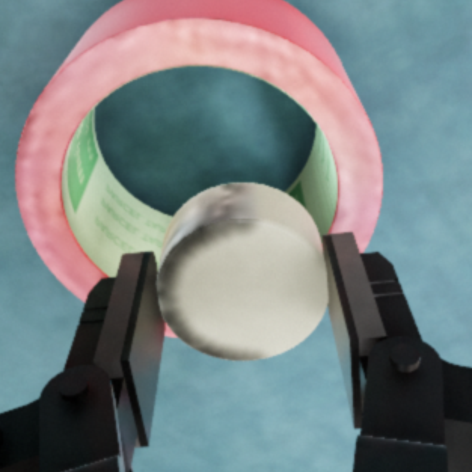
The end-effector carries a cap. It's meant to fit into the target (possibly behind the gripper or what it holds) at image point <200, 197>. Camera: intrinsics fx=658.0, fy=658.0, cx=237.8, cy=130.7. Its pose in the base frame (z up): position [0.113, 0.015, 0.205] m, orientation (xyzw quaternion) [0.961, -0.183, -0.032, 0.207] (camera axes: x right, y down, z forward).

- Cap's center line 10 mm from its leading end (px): (242, 274)
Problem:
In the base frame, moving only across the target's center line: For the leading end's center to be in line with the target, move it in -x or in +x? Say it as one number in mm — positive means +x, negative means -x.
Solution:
-8
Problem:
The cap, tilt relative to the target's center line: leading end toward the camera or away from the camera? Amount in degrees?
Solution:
1° away
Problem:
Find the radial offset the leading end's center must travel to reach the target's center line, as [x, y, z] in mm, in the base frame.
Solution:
[-7.6, 11.0, 0.0]
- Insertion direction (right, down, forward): [-0.01, -0.41, 0.91]
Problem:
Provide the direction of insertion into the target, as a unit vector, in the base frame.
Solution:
[0.00, 0.00, -1.00]
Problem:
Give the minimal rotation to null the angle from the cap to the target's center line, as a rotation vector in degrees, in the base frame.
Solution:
[1, 0, 0]
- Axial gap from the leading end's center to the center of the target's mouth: 14 mm
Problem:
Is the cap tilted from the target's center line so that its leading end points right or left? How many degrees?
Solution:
0°
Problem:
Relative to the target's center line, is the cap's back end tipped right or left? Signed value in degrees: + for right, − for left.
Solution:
0
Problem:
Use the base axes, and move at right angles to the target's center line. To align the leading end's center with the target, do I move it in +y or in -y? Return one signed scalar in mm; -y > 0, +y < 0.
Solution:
-11
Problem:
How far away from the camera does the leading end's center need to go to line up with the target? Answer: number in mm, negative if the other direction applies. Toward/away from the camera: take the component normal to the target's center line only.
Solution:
-7
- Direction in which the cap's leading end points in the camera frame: [-0.01, -0.39, 0.92]
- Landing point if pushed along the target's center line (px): (240, 220)
